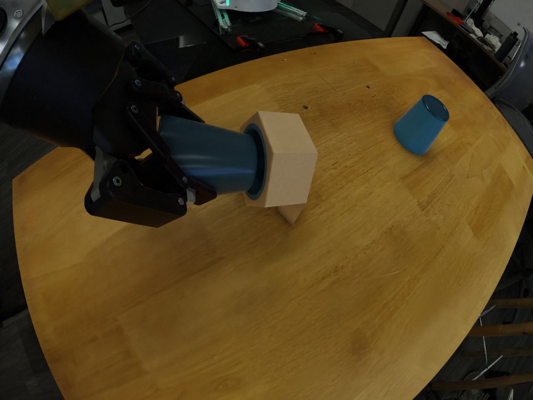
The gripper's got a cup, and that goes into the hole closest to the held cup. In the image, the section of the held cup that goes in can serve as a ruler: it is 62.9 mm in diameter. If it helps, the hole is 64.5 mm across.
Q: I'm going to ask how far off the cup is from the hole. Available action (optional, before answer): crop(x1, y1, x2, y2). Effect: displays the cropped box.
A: crop(140, 100, 270, 230)
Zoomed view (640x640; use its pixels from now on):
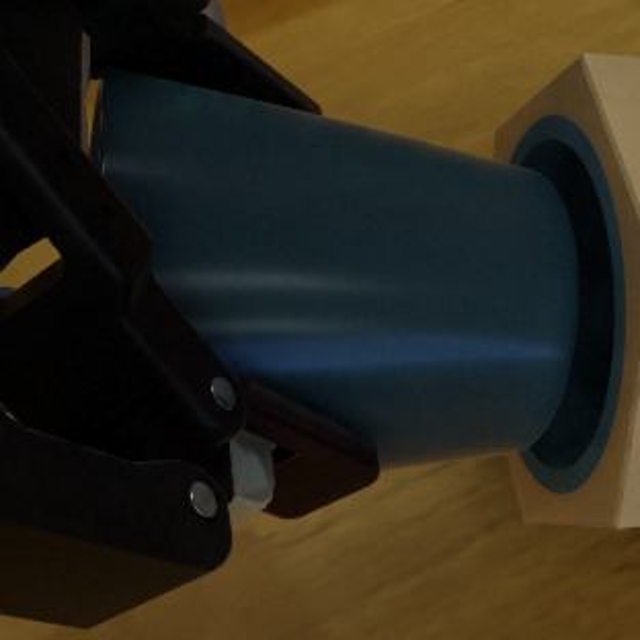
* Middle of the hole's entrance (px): (547, 304)
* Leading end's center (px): (522, 311)
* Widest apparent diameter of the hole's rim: 331 px
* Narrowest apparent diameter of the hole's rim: 118 px
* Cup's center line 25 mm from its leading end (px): (399, 304)
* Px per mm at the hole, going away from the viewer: 1.8
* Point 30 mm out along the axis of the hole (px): (397, 309)
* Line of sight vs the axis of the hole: 69°
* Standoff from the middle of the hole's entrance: 0.0049 m
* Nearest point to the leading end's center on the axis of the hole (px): (523, 305)
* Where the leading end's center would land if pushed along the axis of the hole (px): (546, 310)
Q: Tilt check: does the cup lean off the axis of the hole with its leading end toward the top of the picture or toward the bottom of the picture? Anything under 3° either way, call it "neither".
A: Down
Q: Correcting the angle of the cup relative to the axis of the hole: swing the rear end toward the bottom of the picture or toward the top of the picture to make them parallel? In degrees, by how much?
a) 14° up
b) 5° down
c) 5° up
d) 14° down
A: b
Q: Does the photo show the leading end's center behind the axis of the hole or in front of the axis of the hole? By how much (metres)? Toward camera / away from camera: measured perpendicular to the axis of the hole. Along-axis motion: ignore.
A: Behind, 0.0008 m
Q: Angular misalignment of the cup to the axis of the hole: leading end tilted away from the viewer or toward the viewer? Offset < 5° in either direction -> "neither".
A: neither
